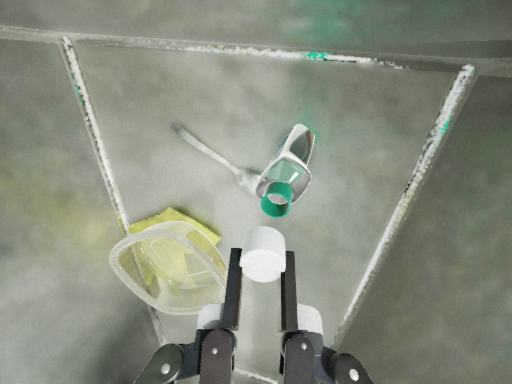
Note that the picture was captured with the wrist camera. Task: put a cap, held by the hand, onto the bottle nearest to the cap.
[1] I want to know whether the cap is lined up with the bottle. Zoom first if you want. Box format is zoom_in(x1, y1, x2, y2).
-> zoom_in(200, 170, 330, 300)
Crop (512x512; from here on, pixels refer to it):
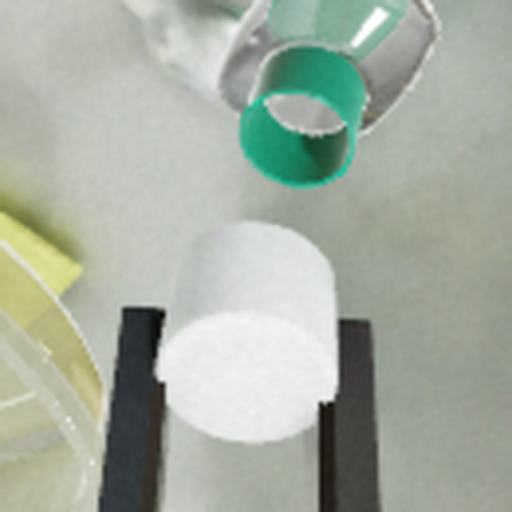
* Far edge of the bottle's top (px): [281, 185]
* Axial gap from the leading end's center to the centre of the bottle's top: 31.4 mm
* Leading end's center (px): [253, 285]
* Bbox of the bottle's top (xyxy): [238, 89, 355, 188]
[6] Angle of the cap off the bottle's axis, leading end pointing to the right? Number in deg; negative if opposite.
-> -9
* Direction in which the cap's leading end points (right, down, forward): [0.09, -0.49, 0.87]
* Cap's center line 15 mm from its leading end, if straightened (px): [228, 364]
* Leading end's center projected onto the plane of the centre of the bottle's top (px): [292, 160]
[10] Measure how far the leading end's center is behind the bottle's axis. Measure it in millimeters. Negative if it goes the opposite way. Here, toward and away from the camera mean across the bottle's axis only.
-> 4.3
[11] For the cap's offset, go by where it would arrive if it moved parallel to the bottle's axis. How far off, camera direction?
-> 4.3 mm too far from the camera.
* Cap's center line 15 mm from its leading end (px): [246, 364]
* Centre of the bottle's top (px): [295, 140]
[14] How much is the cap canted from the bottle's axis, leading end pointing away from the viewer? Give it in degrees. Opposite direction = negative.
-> 4
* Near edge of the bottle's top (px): [311, 92]
